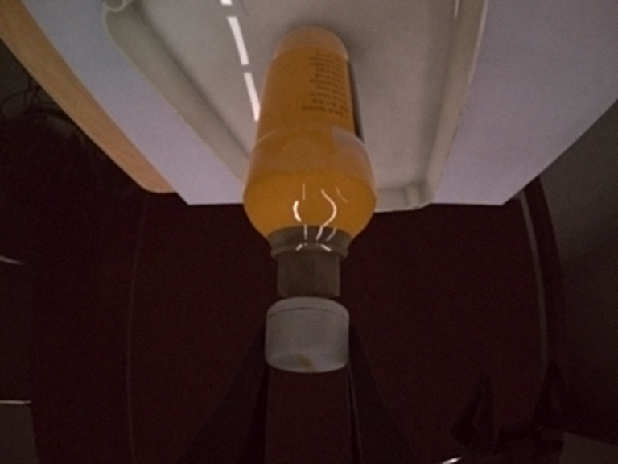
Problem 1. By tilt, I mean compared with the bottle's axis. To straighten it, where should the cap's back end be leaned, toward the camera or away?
It should be leaned away from the camera.
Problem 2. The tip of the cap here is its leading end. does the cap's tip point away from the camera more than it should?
yes
